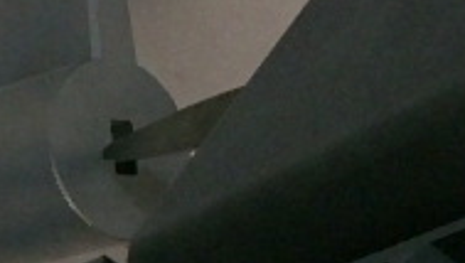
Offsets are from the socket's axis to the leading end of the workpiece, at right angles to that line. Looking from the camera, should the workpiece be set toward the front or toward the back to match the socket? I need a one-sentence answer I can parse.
It should be set toward the back.

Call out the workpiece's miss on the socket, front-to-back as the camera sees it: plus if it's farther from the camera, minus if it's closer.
-4.7 mm

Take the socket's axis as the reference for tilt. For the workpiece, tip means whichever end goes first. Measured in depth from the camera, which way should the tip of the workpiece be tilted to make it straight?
Toward the camera

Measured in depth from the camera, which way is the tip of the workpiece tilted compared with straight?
Away from the camera

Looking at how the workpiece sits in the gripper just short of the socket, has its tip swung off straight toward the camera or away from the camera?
Its tip has swung 15.2° away from the camera.

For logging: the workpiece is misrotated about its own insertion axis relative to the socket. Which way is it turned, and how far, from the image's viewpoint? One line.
clockwise 13.1 degrees
